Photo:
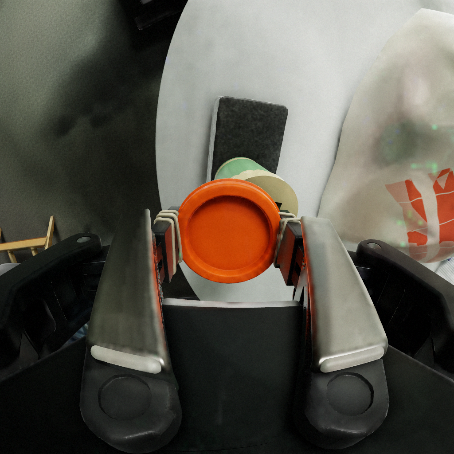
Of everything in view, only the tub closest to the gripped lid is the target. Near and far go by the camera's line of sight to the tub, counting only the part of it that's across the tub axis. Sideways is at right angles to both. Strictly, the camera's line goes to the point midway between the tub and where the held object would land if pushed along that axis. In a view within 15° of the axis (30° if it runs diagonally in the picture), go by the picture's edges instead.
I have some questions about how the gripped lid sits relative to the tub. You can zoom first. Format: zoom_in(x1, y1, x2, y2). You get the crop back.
zoom_in(90, 80, 340, 330)
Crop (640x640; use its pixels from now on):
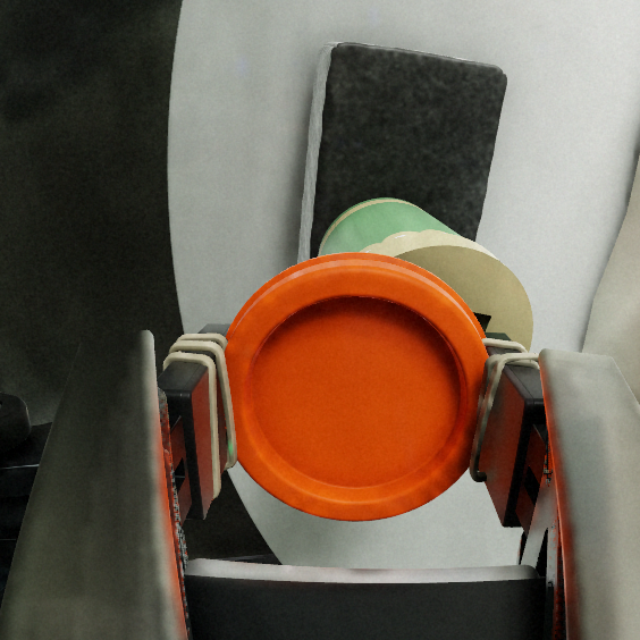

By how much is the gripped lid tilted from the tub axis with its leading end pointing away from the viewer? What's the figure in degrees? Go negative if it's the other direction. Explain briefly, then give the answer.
If it were straight, the gripped lid would be seen about 37° from end-on
It's seen about 22° from end-on
Its tail end leans 37 - 22 = 15° toward the viewer, so its leading end points away from the viewer
Answer: 15

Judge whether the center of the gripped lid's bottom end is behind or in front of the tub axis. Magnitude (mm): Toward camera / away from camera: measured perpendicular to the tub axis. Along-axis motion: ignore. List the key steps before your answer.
Leading end at [355, 391], tub at [432, 350]
Gap along the axis ≈ 12.2 mm
Pushed straight on, it lands at [345, 356]
Its miss has a component of 26.9 px toward the viewer
Scale that way ≈ 4.03 px/mm
Offset = 26.9 / 4.03 = 6.7 mm
Answer: in front, 6.7 mm

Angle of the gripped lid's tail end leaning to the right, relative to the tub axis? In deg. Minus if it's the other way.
-4
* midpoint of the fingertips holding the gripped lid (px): [353, 369]
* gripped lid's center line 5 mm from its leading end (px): [355, 402]
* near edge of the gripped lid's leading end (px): [301, 261]
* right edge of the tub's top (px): [532, 309]
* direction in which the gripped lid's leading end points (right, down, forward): [0.01, -0.36, 0.93]
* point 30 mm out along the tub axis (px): [480, 442]
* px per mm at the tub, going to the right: 4.8
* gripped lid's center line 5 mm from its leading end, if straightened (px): [360, 407]
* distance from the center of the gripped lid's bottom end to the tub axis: 18.4 mm
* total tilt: 16°
